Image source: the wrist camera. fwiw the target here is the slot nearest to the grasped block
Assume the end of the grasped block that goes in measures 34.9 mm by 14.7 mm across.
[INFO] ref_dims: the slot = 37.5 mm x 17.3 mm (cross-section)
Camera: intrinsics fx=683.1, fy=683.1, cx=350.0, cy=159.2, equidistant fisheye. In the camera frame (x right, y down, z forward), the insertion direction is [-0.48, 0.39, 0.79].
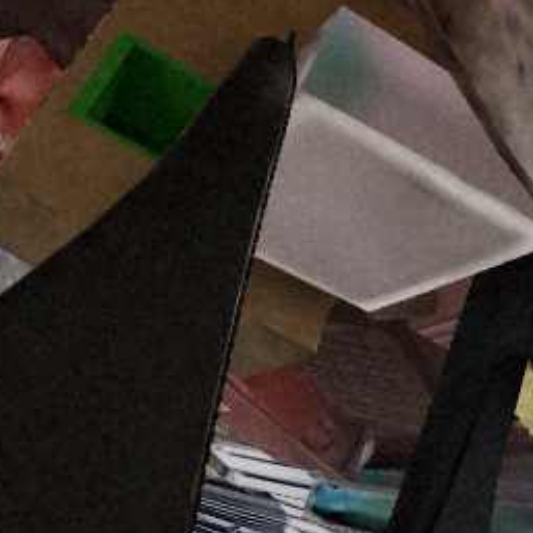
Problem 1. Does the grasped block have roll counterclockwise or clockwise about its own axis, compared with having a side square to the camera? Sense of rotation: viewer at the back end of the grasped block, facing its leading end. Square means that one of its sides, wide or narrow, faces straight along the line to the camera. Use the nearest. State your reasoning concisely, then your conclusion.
Across its leading end, its midline runs from (197, 178) to (376, 284)
Square to the camera, that would run from (232, 143) to (349, 323)
So it's rolled about 30° counterclockwise
Answer: counterclockwise
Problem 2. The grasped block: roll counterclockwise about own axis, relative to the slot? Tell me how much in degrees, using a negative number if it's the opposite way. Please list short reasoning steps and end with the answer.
Across its leading end, its midline runs from (197, 178) to (376, 284)
Matched to the slot, that would run from (197, 179) to (377, 283)
So it's rolled about 1° clockwise
Answer: -1
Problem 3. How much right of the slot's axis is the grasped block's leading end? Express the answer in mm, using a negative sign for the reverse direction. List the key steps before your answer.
Leading end at (290, 234), slot at (203, 134)
Gap along the axis ≈ 6.1 mm
Pushed straight in, it lands at (275, 244)
Its miss has a component of 80.6 px right
Scale that way ≈ 5.64 px/mm
Offset = 80.6 / 5.64 = 14.3 mm
Answer: +14.3
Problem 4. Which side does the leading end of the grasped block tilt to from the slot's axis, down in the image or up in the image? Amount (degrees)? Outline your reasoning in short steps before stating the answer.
Leading end at (290, 234)
30 mm back along its center line: (391, 168)
If it were straight, that would be at (387, 161)
The difference has a component of 6.3 px down in the image
At about 7.22 px/mm, that's 6.3 / 7.22 = 0.9 mm
Its back end leans asin(0.9 / 30) = 2° that way, so its leading end points up in the image
Answer: up, 2°
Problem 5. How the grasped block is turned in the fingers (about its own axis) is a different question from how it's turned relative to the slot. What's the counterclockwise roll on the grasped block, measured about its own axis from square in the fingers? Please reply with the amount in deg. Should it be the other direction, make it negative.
-4
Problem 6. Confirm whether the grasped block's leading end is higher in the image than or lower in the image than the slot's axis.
lower
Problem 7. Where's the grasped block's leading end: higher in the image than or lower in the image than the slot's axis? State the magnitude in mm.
lower, 17.4 mm
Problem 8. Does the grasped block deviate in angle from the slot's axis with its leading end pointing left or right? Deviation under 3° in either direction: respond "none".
none
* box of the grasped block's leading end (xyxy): [179, 150, 389, 309]
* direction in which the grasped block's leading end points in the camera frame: [-0.49, 0.36, 0.79]
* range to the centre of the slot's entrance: 11.8 cm
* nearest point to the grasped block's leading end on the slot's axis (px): (215, 118)
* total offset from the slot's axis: 22.5 mm
